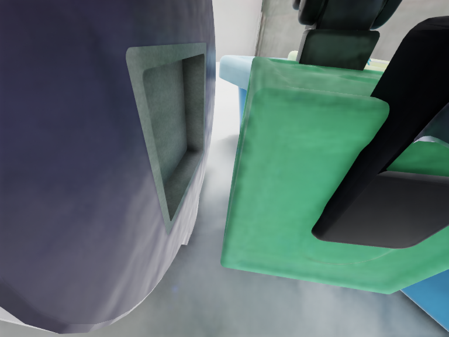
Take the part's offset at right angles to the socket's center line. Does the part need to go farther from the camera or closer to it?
Farther from the camera, by 15.9 mm.

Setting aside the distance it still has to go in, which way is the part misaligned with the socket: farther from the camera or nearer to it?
Nearer

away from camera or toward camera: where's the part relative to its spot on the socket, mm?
toward camera, 15.9 mm

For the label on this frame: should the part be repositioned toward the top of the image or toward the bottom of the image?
Top

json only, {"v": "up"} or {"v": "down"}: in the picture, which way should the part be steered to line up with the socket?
{"v": "up"}
